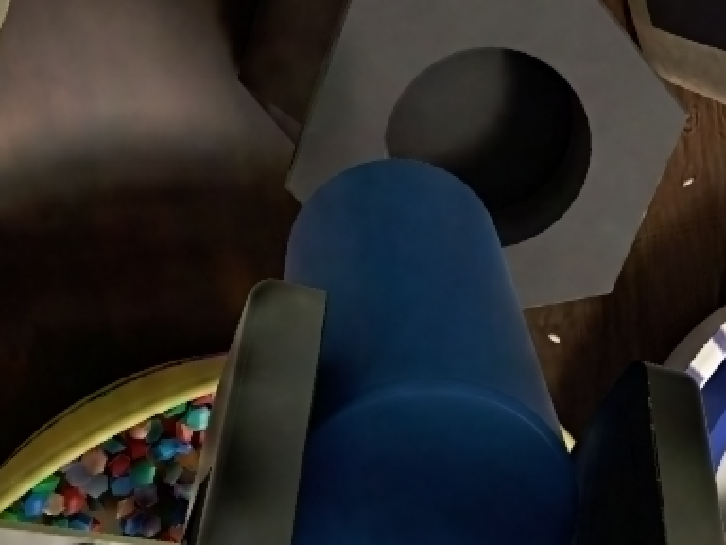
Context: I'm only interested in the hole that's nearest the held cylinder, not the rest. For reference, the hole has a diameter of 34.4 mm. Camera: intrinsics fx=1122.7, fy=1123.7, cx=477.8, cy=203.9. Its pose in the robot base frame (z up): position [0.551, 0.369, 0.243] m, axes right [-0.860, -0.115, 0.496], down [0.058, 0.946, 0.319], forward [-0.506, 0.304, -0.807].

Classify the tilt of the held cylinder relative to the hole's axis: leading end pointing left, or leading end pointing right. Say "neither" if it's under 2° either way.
neither
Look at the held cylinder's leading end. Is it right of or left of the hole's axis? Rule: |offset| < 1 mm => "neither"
Left
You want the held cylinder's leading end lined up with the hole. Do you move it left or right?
Right
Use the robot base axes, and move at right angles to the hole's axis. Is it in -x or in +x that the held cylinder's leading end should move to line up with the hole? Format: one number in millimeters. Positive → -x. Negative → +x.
14
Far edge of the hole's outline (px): [503, 247]
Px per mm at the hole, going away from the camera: 5.8
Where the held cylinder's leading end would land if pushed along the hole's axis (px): [391, 191]
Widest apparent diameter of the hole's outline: 208 px
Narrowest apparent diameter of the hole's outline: 199 px
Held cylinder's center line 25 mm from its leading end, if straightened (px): [395, 330]
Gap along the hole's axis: 30 mm
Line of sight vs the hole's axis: 16°
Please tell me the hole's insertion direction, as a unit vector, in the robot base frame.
[-0.43, 0.00, -0.90]
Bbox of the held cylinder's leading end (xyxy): [287, 156, 497, 348]
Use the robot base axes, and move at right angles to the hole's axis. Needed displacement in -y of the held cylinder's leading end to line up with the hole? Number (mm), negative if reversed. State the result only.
8
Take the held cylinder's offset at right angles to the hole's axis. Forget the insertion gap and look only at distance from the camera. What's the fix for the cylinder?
Move it toward the camera.
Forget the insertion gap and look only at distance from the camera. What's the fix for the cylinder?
Move it toward the camera.
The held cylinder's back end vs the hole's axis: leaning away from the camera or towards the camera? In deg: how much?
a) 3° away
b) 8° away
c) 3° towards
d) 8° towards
a
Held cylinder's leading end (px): [393, 255]
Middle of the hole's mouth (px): [488, 150]
